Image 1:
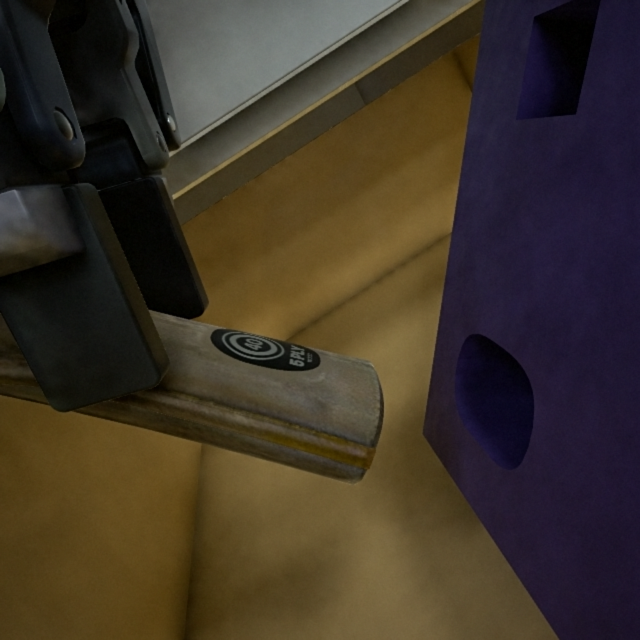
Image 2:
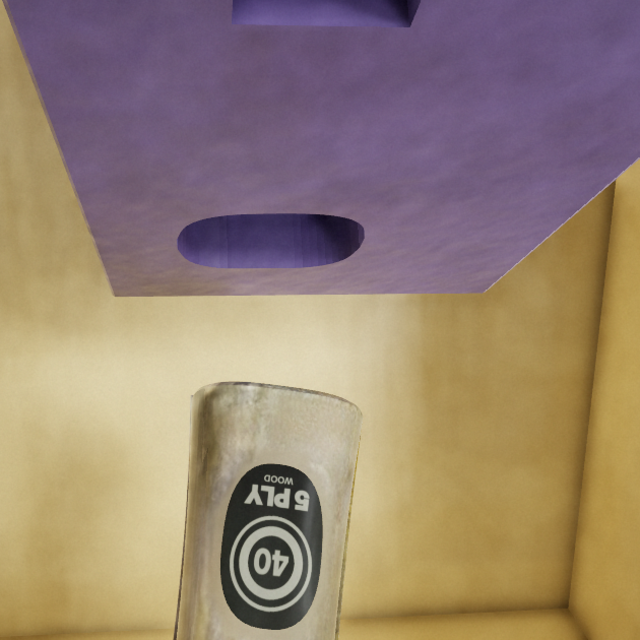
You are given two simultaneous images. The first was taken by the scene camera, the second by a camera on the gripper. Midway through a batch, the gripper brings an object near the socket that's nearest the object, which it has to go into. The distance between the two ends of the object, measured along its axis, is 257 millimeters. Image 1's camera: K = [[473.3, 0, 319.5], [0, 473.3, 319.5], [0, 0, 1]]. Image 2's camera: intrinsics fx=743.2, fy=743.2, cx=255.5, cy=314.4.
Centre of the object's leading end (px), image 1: x=366, y=419
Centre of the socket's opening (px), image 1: x=488, y=397
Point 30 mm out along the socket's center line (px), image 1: x=377, y=402
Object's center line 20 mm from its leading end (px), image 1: x=289, y=399
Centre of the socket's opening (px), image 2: x=270, y=243
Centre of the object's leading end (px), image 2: x=276, y=407
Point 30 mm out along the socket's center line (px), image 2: x=276, y=391
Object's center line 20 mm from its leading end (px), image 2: x=264, y=508
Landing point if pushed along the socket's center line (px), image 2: x=269, y=252
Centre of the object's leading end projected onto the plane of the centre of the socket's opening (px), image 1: x=485, y=414
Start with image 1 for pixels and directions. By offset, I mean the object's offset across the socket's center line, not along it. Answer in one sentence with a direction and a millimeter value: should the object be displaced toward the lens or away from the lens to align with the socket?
It should be displaced 2.3 mm toward the lens.
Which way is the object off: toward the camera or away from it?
Away from the camera, 2.3 mm.
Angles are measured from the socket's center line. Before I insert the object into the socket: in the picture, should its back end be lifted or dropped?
Dropped
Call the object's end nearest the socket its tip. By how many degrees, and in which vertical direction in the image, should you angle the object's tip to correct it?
17° up
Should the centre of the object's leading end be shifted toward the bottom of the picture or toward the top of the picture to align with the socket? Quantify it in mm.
Up, 4.2 mm
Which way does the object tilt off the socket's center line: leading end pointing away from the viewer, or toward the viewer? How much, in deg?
Toward, 2 degrees
